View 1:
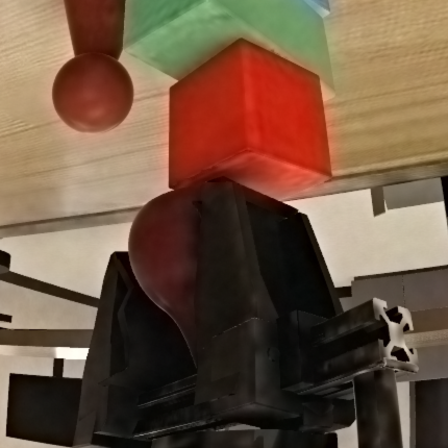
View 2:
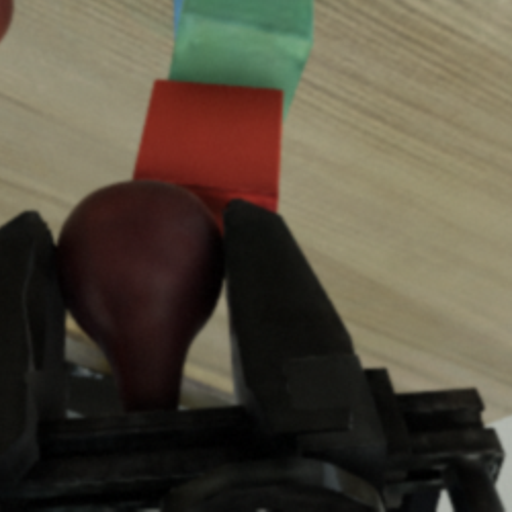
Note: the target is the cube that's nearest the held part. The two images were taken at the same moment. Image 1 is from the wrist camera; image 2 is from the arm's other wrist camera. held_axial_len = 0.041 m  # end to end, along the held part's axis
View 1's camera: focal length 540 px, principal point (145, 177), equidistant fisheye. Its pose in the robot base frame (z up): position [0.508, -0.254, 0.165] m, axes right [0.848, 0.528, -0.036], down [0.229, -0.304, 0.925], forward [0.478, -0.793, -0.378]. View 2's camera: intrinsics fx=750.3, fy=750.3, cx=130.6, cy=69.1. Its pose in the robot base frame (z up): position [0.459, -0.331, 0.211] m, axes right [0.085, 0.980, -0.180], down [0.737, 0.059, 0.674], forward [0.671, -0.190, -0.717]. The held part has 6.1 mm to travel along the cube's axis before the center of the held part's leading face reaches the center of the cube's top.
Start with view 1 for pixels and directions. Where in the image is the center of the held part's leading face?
(190, 214)
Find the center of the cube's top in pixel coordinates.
(251, 184)
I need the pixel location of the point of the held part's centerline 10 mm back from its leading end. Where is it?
(197, 250)
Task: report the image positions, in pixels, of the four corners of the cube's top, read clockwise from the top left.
(166, 188), (245, 148), (336, 180), (254, 212)
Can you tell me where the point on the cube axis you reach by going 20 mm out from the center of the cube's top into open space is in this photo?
(253, 264)
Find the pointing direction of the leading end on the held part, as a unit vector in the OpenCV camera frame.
[-0.11, -0.84, 0.53]
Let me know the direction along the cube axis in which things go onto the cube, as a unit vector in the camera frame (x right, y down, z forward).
[0.04, -0.92, 0.38]
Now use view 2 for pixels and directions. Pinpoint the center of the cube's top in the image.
(205, 229)
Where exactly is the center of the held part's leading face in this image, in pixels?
(137, 221)
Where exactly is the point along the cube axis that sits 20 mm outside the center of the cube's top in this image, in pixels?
(194, 314)
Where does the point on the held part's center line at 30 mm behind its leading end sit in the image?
(147, 366)
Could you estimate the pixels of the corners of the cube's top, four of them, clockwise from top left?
(130, 178), (279, 191), (273, 276), (142, 261)
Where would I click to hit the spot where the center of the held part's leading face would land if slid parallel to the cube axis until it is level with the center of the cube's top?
(142, 197)
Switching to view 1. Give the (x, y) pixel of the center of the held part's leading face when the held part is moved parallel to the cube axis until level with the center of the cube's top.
(191, 191)
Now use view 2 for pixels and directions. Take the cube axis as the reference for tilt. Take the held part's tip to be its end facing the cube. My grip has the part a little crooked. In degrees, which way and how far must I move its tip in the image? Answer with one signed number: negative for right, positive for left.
-13°
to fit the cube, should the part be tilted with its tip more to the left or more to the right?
right
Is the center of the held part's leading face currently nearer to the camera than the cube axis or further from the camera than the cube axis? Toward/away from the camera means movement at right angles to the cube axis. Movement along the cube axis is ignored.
nearer
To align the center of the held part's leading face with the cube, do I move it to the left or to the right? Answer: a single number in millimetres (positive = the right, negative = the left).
14
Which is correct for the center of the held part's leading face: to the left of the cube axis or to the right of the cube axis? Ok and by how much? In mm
left, 14 mm
